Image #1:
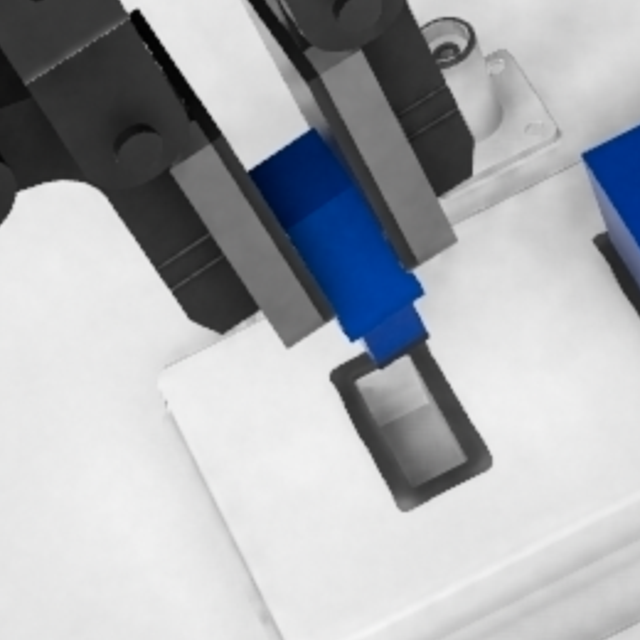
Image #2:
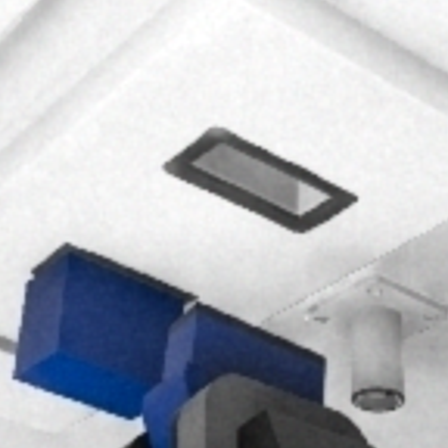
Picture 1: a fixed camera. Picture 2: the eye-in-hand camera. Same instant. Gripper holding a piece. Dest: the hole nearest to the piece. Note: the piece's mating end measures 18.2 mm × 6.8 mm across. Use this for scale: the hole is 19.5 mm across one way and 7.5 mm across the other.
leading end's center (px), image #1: (365, 300)
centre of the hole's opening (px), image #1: (409, 418)
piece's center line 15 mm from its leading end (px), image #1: (328, 231)
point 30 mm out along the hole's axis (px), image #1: (342, 260)
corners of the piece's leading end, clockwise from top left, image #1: (302, 264), (351, 231), (430, 337), (380, 370)
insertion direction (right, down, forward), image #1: [0.27, 0.62, 0.74]
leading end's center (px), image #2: (248, 342)
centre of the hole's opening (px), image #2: (261, 183)
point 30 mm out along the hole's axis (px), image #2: (255, 394)
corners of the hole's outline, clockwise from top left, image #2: (184, 167), (220, 141), (337, 199), (299, 222)
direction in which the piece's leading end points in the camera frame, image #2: [0.11, -0.77, 0.63]
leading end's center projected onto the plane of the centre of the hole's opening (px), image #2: (253, 183)
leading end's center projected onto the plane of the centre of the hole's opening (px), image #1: (416, 421)
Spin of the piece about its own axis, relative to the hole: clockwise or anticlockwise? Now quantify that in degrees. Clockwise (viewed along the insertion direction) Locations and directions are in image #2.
7° anticlockwise
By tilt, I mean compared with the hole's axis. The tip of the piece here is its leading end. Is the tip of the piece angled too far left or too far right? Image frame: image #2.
Too far right
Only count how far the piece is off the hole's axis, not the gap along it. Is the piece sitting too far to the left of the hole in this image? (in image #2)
Yes
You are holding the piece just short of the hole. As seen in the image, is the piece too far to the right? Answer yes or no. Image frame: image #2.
No
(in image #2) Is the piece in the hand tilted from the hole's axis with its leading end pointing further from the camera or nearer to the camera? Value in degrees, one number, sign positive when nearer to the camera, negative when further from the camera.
-7
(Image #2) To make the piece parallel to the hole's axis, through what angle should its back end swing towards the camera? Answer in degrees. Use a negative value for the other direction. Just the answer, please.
-7
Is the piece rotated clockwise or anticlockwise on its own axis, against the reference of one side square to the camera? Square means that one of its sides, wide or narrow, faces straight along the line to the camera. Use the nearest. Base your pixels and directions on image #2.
clockwise
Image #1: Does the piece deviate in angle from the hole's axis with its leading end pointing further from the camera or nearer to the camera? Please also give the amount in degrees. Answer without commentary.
6° further
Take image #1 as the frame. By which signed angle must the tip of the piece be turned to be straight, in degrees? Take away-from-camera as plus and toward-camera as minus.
-6°
